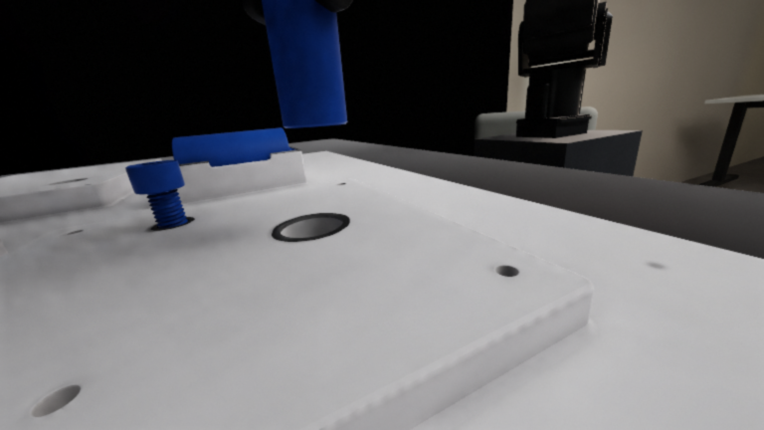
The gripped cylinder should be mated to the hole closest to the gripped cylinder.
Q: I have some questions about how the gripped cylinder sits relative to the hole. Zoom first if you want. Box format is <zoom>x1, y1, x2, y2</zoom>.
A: <zoom>110, 0, 520, 410</zoom>
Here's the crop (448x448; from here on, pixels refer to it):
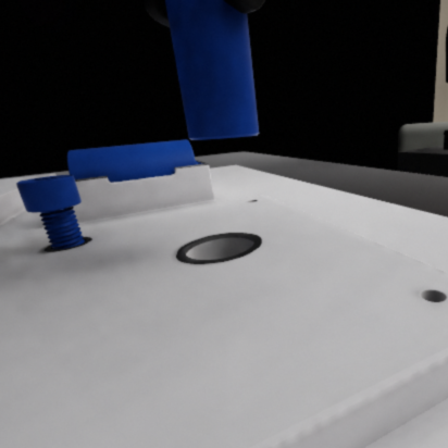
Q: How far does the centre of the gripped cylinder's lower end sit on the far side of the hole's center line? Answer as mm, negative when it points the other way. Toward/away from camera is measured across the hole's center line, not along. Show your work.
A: Bottom at [224, 137], hole at [220, 246]
Gap along the axis ≈ 25.9 mm
Pushed straight in, it lands at [240, 240]
Its miss has a component of 2.5 px to the far side
Scale that way ≈ 1.26 px/mm
Offset = 2.5 / 1.26 = 2.0 mm
So: 2.0
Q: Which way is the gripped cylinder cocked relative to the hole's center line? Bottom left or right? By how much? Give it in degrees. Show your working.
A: Bottom at [224, 137]
20 mm back along its center line: [211, 40]
If it were straight, that would be at [210, 40]
The difference has a component of 1.5 px right
At about 4.77 px/mm, that's 1.5 / 4.77 = 0.3 mm
Its upper end leans asin(0.3 / 20) = 1° that way, so its bottom points left
So: Left, 1°
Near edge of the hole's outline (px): [221, 258]
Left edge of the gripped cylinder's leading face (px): [189, 140]
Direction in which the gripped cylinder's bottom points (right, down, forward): [0.07, 0.94, 0.33]
